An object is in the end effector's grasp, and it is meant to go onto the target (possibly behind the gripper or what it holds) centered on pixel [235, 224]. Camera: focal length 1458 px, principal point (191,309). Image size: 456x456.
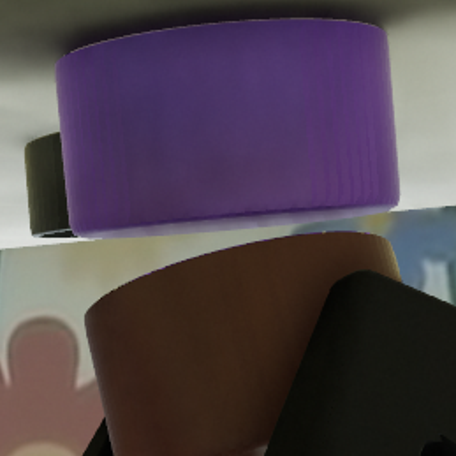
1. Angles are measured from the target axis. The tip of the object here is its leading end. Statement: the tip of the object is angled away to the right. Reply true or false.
false
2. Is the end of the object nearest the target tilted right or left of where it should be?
left
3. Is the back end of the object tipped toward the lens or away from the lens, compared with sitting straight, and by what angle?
Toward the lens, 13°
